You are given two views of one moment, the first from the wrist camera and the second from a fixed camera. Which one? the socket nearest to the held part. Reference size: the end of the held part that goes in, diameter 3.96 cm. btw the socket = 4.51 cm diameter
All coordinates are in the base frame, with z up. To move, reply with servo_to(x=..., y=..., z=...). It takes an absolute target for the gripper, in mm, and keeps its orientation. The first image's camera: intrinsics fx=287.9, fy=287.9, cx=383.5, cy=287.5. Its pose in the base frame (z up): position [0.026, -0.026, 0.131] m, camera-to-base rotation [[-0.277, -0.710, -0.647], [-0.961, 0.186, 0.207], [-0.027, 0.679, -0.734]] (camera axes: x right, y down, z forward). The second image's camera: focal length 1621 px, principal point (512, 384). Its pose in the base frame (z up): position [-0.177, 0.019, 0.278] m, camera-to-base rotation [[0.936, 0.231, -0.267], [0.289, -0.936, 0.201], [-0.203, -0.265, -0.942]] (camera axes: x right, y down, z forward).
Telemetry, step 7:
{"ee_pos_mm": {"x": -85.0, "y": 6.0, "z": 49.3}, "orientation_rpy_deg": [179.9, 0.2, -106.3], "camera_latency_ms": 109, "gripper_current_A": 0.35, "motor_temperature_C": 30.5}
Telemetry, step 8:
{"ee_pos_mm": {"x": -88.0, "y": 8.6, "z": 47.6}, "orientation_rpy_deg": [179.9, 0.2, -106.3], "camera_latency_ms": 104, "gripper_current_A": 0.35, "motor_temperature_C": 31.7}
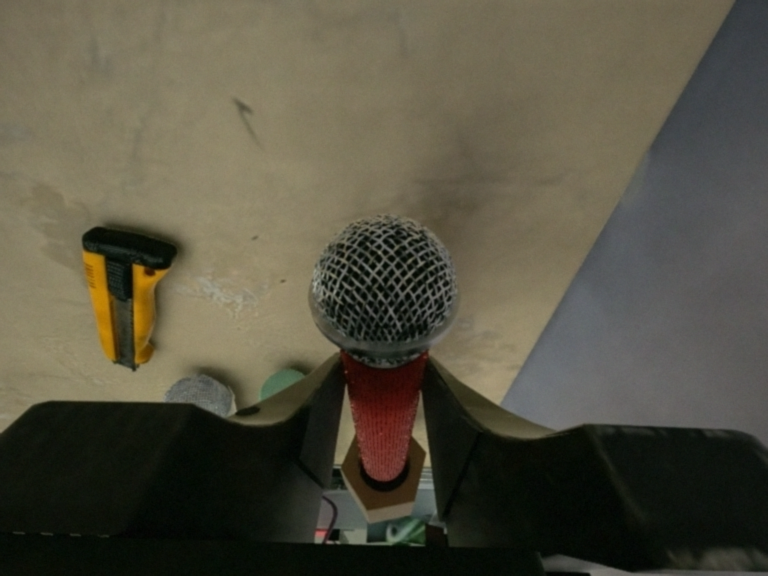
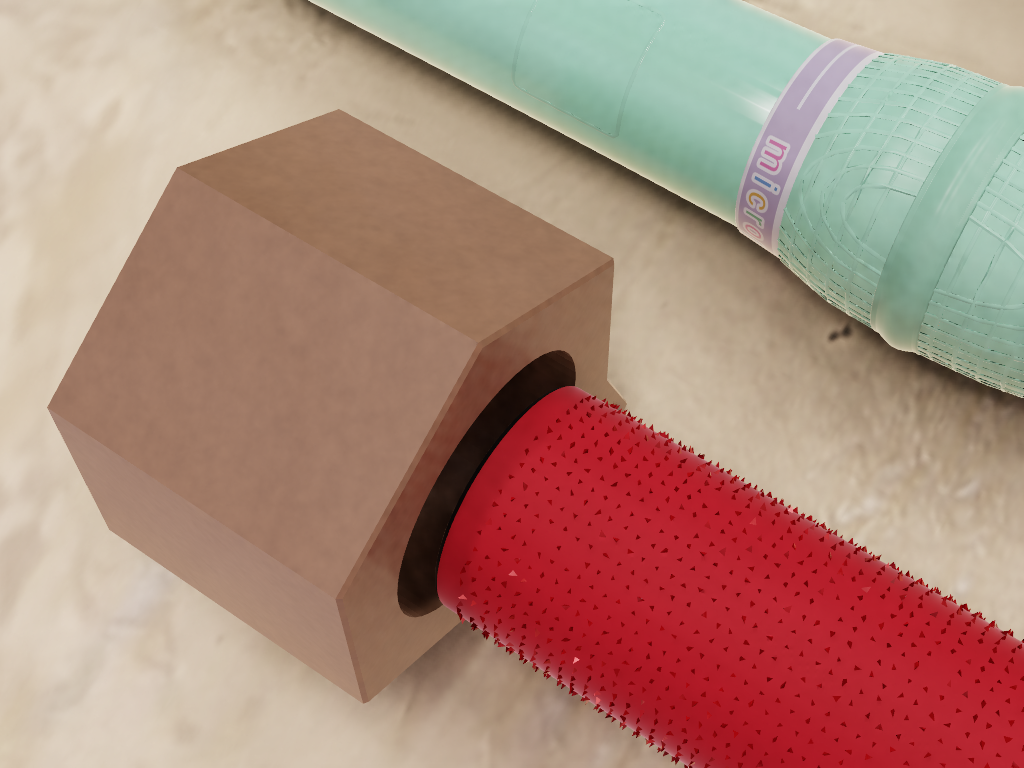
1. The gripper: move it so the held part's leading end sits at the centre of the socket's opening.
servo_to(x=-90.5, y=8.8, z=50.6)
